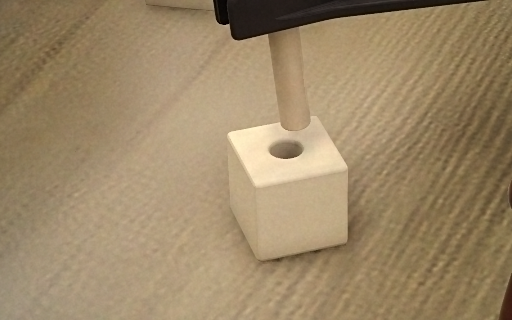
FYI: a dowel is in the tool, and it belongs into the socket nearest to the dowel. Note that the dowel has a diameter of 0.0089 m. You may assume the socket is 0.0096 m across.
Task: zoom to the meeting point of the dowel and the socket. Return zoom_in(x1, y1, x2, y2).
zoom_in(220, 20, 440, 240)
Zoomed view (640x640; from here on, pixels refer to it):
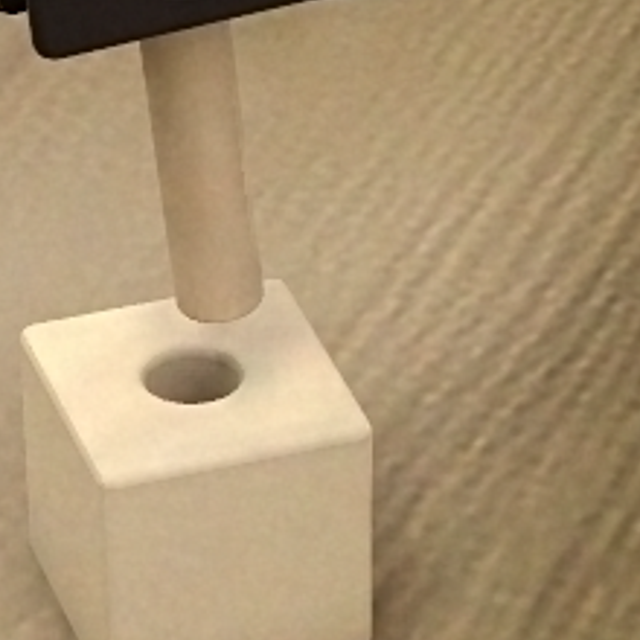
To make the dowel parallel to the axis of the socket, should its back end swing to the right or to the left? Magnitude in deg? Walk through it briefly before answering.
Leading end at (220, 299)
20 mm back along its center line: (197, 130)
If it were straight, that would be at (216, 125)
The difference has a component of 19.1 px to the left
At about 10.31 px/mm, that's 19.1 / 10.31 = 1.9 mm
Its back end leans asin(1.9 / 20) = 5° that way, so its leading end points to the right
Answer: right, 5°
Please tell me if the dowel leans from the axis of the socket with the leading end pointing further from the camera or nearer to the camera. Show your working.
Leading end at (220, 299)
20 mm back along its center line: (197, 130)
If it were straight, that would be at (216, 125)
The difference has a component of 4.1 px nearer to the camera
At about 5.2 px/mm, that's 4.1 / 5.2 = 0.8 mm
Its back end leans asin(0.8 / 20) = 2° that way, so its leading end points further from the camera
Answer: further
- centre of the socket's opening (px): (192, 371)
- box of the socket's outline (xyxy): [141, 344, 242, 400]
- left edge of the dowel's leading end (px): (176, 303)
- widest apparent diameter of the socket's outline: 101 px
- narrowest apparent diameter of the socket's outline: 56 px
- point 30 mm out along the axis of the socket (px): (185, 115)
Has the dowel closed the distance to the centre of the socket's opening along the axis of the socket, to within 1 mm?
no
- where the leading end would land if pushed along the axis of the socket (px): (221, 380)
